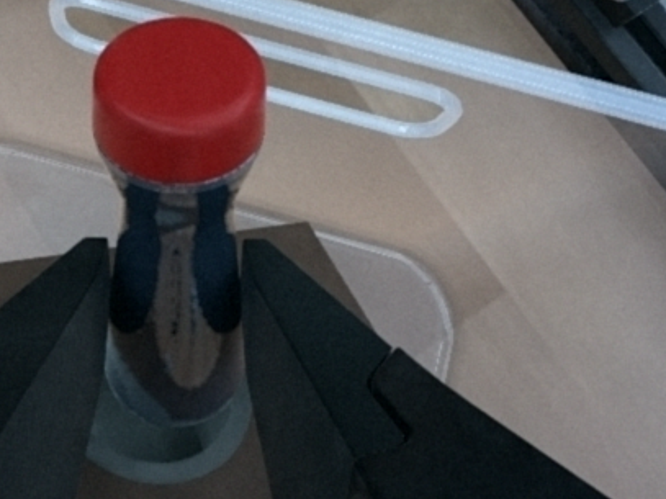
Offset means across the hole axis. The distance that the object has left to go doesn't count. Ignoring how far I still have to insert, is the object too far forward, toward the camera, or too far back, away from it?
It's too far back.
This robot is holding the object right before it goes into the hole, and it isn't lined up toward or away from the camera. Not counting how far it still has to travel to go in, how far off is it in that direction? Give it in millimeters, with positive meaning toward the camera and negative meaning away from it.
-0.9 mm
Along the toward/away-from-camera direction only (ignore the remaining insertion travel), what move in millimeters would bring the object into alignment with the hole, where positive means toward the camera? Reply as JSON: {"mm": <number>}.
{"mm": 0.9}
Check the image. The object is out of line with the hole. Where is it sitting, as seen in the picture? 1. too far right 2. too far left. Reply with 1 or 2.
1
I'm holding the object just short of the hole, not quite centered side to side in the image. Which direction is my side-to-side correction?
Leftward.
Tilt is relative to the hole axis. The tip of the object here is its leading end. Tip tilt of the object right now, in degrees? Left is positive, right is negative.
-8°
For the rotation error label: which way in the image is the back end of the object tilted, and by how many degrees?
Left, 8°
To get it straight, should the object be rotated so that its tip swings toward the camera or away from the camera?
Toward the camera
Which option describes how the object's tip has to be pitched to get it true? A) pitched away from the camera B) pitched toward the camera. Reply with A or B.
B
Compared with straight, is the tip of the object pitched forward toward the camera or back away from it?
The tip is pitched back away from the camera.
